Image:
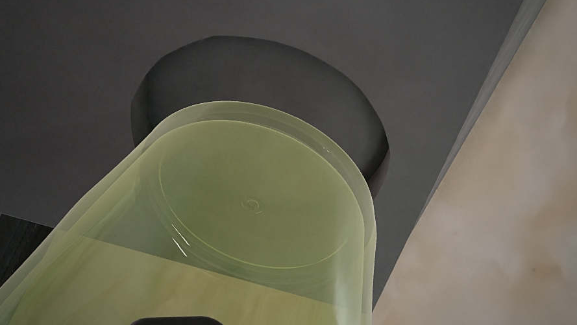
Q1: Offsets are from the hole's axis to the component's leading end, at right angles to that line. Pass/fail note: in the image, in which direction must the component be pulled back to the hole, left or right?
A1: Left
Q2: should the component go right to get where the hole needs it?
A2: no
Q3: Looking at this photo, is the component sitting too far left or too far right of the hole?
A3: It's sitting too far right.
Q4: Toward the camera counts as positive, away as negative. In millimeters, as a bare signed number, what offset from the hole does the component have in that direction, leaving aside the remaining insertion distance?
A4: -9.5
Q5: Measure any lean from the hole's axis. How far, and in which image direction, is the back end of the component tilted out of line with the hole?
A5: 4° to the left
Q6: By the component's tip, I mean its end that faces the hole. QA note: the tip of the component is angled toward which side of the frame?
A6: Right
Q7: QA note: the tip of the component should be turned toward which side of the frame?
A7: Left
